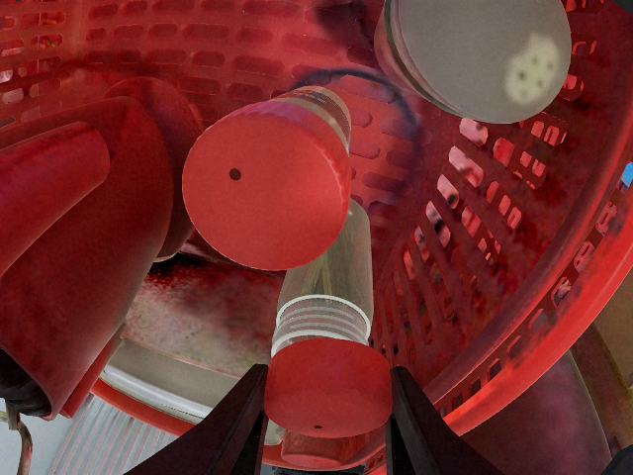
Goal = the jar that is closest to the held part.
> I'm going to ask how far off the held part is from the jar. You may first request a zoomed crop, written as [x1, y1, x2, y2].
[220, 235, 460, 475]
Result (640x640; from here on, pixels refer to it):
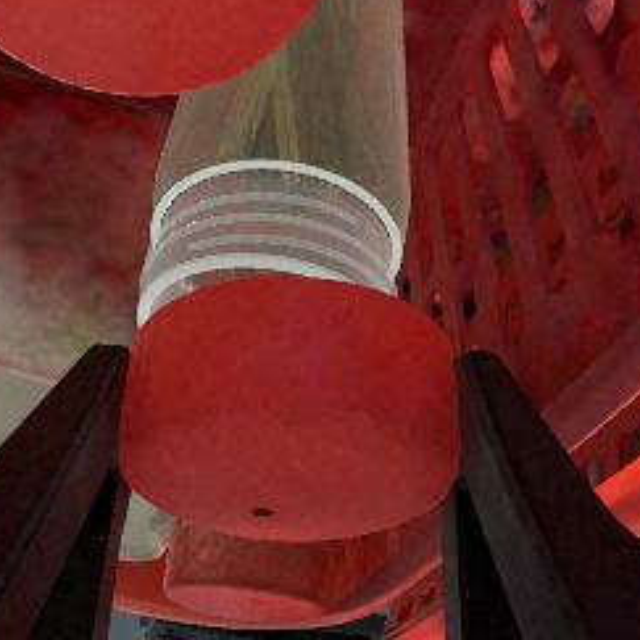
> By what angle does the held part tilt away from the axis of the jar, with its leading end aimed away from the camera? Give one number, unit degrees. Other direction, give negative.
2
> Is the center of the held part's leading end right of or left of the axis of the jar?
Right
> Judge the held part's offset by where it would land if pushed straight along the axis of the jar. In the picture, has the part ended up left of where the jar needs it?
No
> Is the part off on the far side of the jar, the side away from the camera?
Yes
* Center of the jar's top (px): [262, 340]
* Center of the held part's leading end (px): [291, 374]
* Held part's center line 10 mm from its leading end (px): [289, 439]
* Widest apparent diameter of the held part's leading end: 324 px
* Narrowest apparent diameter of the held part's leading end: 170 px
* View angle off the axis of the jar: 57°
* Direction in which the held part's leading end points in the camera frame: [0.06, -0.52, 0.85]
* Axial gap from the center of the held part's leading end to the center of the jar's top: 3.9 mm
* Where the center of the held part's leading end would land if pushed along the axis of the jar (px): [294, 350]
